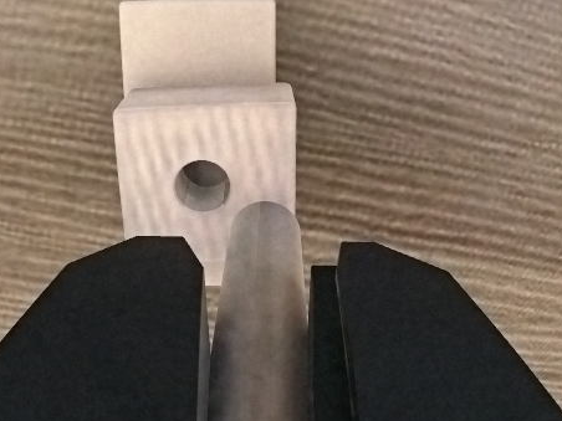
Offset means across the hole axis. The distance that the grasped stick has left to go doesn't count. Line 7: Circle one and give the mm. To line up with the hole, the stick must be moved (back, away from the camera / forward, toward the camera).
Back, away from the camera, 5.1 mm
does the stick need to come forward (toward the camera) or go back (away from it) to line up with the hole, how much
back, 5.1 mm
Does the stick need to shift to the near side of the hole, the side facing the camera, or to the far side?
far
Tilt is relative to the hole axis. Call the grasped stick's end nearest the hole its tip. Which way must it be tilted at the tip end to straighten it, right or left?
left
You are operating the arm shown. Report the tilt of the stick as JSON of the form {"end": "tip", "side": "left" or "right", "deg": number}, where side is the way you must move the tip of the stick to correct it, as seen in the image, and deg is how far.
{"end": "tip", "side": "left", "deg": 2}
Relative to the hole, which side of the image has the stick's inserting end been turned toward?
Right
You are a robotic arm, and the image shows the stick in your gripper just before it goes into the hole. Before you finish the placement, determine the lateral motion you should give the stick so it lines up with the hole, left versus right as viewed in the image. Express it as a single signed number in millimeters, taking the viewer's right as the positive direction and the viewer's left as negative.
-9.9 mm
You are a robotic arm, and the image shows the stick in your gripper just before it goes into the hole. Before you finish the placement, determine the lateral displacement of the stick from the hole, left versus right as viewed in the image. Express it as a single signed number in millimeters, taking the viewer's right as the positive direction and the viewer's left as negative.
+9.9 mm
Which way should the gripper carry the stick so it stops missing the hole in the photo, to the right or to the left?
It should carry it to the left.
